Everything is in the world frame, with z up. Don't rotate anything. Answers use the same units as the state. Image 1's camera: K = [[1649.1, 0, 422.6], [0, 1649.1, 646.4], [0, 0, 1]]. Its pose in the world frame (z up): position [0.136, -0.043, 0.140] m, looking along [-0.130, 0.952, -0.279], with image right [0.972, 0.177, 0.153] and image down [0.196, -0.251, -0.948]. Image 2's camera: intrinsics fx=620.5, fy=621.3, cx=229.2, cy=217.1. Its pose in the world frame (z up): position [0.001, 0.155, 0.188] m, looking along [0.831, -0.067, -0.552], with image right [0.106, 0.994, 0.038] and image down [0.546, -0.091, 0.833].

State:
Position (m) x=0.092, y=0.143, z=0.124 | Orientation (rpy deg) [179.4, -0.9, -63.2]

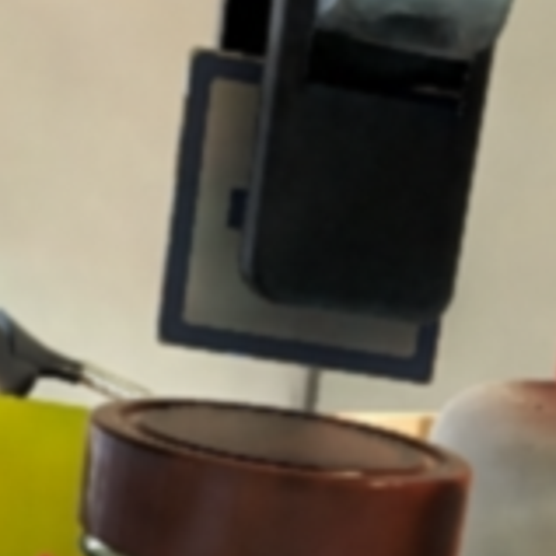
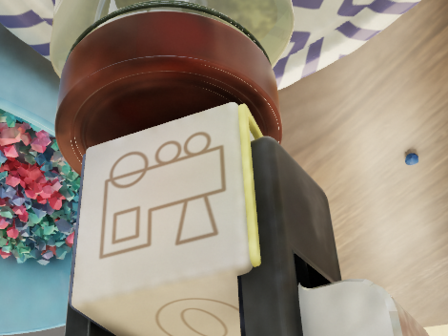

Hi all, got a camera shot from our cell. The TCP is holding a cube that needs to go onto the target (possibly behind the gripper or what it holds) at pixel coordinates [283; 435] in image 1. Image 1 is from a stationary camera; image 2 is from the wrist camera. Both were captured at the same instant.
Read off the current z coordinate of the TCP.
0.124
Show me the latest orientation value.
[179.4, -0.9, -63.2]
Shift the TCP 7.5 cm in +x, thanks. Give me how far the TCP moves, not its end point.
x=0.075, y=0.000, z=0.000
